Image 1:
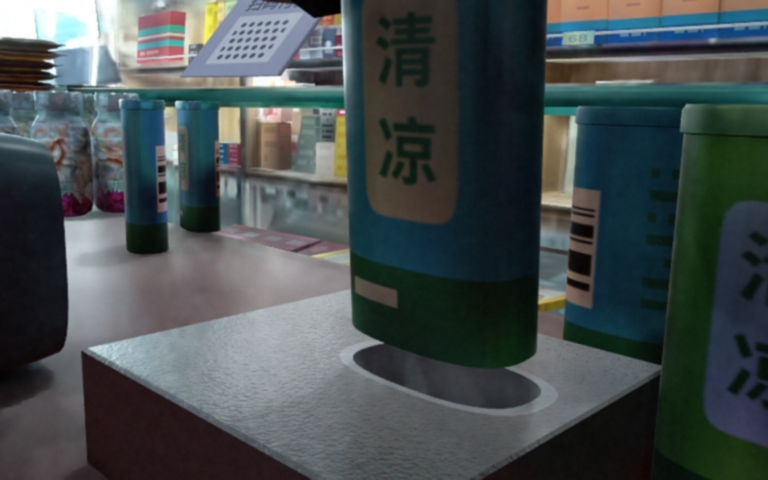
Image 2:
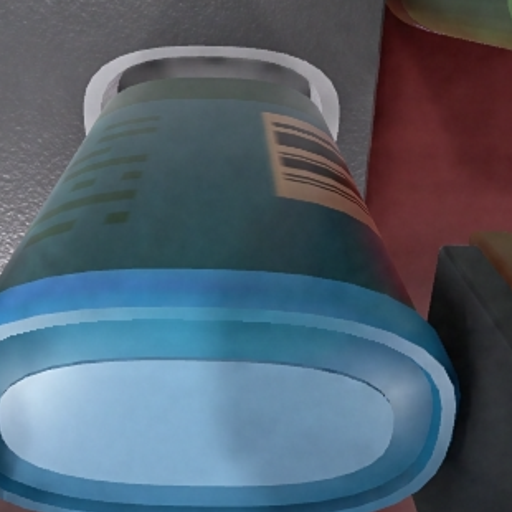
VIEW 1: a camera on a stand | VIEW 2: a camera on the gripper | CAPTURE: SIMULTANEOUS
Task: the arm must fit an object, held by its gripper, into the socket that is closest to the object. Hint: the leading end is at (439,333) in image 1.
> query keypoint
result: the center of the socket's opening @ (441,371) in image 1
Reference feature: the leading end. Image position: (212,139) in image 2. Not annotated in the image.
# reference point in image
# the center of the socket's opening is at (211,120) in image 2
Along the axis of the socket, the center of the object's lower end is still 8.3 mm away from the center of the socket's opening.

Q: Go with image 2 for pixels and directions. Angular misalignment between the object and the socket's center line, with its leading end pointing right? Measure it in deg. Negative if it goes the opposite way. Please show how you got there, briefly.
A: Leading end at (212,139)
50 mm back along its center line: (204,268)
If it were straight, that would be at (199,236)
The difference has a component of 5.1 px right
At about 9.19 px/mm, that's 5.1 / 9.19 = 0.6 mm
Its back end leans asin(0.6 / 50) = 1° that way, so its leading end points left
Answer: -1
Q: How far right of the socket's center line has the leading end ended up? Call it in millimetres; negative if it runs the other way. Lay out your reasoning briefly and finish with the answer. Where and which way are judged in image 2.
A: Leading end at (212,139), socket at (211,120)
Gap along the axis ≈ 8.3 mm
Pushed straight in, it lands at (213,129)
Its miss has a component of 2.2 px right
Scale that way ≈ 5.45 px/mm
Offset = 2.2 / 5.45 = 0.4 mm
Answer: 0.4
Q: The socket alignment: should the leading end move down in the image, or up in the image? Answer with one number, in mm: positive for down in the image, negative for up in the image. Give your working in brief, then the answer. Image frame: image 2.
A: Leading end at (212,139), socket at (211,120)
Gap along the axis ≈ 8.3 mm
Pushed straight in, it lands at (213,129)
Its miss has a component of 9.7 px down in the image
Scale that way ≈ 5.49 px/mm
Offset = 9.7 / 5.49 = 1.8 mm
Answer: -1.8
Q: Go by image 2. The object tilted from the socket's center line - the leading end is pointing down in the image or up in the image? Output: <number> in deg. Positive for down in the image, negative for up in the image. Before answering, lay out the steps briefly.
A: Leading end at (212,139)
50 mm back along its center line: (204,268)
If it were straight, that would be at (199,236)
The difference has a component of 32.7 px down in the image
At about 8.59 px/mm, that's 32.7 / 8.59 = 3.8 mm
Its back end leans asin(3.8 / 50) = 4° that way, so its leading end points up in the image
Answer: -4
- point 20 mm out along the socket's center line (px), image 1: (445,271)
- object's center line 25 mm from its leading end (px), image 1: (438,204)
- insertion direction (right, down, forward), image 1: [-0.02, 0.98, 0.18]
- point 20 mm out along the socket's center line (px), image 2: (207,143)
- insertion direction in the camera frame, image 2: [0.02, -0.39, 0.92]
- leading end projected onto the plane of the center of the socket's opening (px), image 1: (437,374)
